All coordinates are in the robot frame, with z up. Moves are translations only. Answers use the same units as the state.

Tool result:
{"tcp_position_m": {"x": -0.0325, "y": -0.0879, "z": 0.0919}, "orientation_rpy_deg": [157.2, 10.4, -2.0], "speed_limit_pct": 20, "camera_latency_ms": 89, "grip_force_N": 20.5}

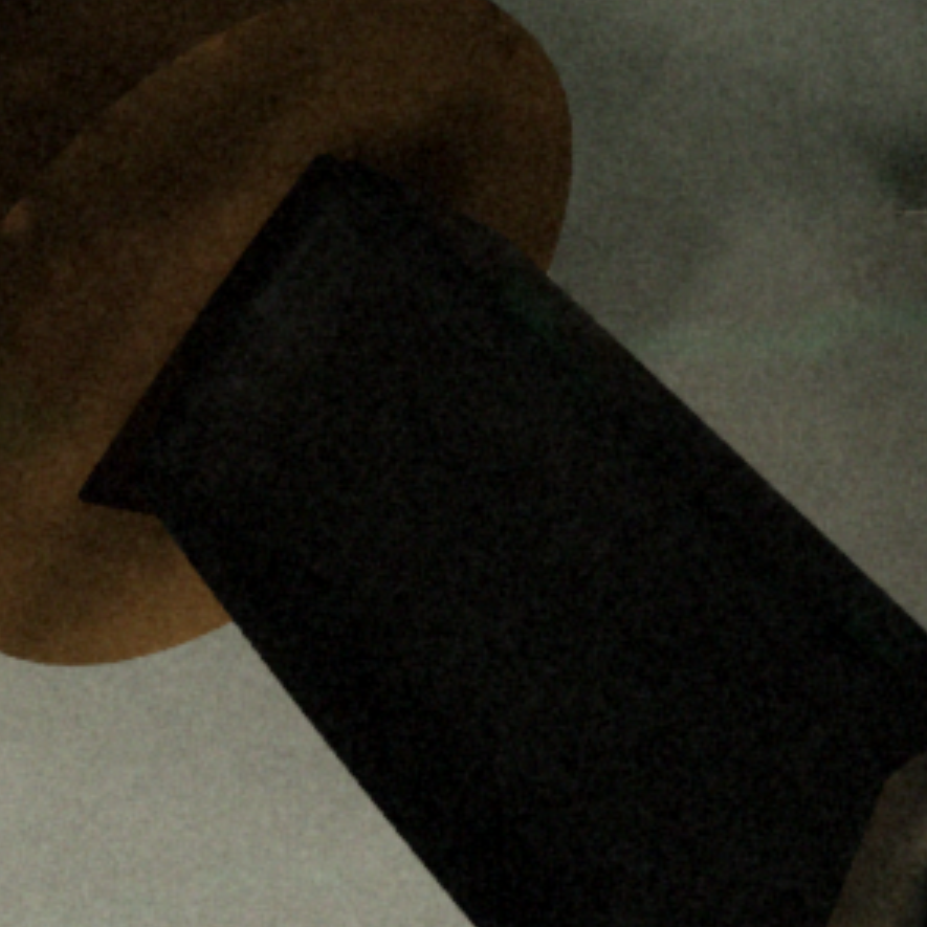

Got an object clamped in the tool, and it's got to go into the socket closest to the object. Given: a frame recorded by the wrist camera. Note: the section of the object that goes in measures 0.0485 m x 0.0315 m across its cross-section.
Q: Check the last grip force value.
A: 20.5 N

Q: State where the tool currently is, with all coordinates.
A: {"x": -0.0325, "y": -0.0879, "z": 0.0919}

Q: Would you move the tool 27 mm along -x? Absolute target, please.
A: {"x": -0.0595, "y": -0.0879, "z": 0.0919}
